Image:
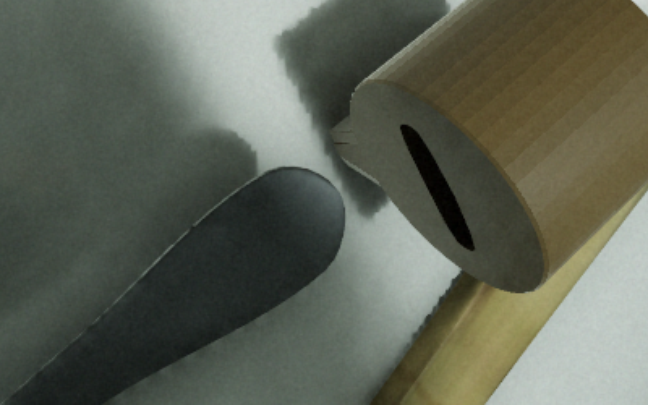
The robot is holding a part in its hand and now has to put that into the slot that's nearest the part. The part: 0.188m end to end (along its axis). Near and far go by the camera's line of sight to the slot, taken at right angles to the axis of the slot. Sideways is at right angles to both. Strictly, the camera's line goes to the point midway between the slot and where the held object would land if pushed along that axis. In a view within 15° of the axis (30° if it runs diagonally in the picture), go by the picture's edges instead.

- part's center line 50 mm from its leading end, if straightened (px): (92, 397)

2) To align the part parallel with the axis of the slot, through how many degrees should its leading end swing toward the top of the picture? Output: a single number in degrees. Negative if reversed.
4

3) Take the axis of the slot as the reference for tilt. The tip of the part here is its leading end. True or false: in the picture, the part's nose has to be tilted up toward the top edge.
True
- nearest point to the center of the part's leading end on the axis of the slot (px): (381, 240)
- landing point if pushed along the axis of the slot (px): (396, 144)

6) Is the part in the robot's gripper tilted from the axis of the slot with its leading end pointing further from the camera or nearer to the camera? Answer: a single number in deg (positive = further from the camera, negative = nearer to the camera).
-6

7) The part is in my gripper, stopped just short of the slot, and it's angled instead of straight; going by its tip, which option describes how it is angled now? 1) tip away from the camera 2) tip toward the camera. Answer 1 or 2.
2

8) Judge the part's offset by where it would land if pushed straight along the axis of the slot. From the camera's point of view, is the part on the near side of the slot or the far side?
The far side.

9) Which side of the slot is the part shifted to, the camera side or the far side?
The far side, 1 mm.
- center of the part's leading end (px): (338, 192)
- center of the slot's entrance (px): (439, 189)
